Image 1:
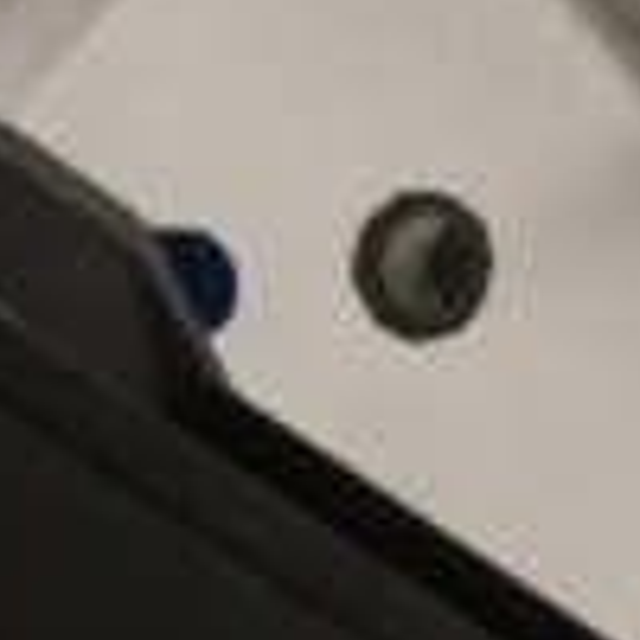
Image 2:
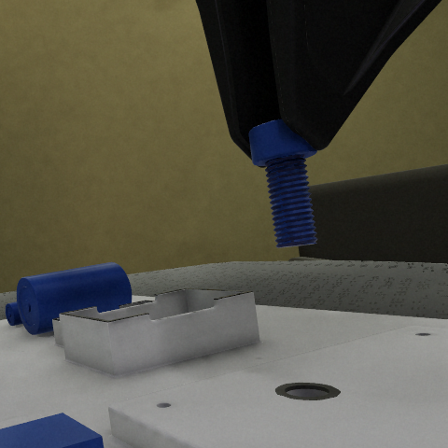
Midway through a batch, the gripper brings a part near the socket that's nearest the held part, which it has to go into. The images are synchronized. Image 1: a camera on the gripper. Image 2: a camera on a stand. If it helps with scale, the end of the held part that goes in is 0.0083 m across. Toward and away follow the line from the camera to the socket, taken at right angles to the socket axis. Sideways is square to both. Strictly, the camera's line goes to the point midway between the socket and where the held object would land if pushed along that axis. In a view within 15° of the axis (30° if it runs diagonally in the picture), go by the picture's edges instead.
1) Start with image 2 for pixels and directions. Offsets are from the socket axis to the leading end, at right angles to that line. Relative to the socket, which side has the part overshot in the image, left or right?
Right

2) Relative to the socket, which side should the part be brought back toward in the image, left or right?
Left

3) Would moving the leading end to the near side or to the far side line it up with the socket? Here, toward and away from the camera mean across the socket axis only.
far side

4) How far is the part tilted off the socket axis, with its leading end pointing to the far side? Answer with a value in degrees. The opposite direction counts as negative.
-6

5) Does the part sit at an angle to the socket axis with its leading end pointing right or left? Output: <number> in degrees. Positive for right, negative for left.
0
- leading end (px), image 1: [186, 285]
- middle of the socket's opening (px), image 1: [421, 266]
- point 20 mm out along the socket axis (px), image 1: [302, 264]
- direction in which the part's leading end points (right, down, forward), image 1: [0.51, -0.05, 0.86]
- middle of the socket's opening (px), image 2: [306, 390]
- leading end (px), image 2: [296, 245]
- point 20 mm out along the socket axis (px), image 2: [295, 306]
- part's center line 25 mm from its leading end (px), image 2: [282, 137]
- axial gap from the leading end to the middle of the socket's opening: 34 mm
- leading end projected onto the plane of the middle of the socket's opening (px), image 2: [315, 392]
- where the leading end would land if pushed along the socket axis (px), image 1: [405, 285]

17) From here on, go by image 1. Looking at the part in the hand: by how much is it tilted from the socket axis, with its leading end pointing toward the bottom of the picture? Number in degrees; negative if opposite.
-1
